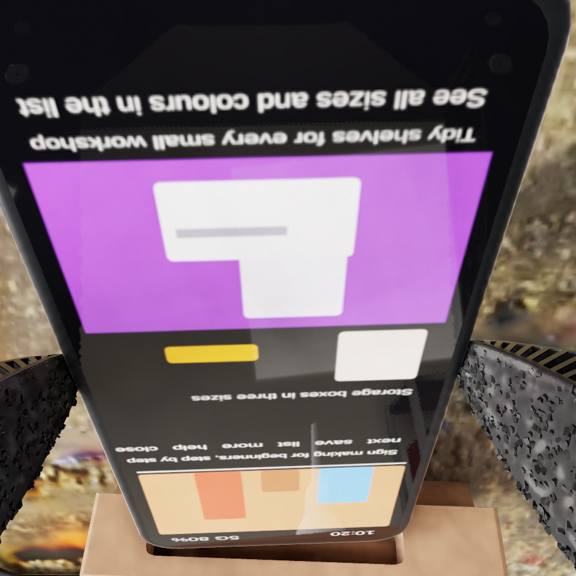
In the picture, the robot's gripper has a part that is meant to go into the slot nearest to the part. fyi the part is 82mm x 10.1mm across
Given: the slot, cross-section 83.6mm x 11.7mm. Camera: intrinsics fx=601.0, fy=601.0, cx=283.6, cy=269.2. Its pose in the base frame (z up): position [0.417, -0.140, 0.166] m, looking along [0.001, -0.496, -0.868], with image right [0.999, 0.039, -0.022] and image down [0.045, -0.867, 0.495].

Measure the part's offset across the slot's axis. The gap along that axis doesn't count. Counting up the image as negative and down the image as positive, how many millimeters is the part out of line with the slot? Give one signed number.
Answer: -2 mm
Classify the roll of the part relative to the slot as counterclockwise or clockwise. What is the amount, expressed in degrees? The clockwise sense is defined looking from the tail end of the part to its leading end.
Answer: Counterclockwise, 3.7°
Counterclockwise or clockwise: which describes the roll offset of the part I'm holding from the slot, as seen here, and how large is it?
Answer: Counterclockwise, 3.7°.
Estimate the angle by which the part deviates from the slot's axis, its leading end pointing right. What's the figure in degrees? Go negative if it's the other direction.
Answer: 1.3
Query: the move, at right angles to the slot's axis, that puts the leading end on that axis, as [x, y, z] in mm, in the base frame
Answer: [0.3, -0.7, 1.4]
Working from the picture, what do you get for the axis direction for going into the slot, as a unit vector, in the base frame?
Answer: [0.01, -0.91, -0.42]
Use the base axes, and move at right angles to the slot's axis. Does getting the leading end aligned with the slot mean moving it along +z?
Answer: Yes
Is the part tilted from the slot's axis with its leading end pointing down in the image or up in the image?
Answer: Down
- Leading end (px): x=275, y=531
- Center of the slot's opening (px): x=275, y=540
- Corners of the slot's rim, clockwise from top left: x=150, y=516, x=402, y=526, x=405, y=565, x=144, y=555
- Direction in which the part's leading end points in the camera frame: [0.01, 0.72, 0.70]
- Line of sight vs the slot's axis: 10.9°
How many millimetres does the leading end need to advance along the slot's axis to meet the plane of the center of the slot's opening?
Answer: Unclear from nearly end-on: roughly 0 to 20 mm. A side view would help.
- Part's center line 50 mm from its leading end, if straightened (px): x=275, y=487
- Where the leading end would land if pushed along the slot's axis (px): x=274, y=535
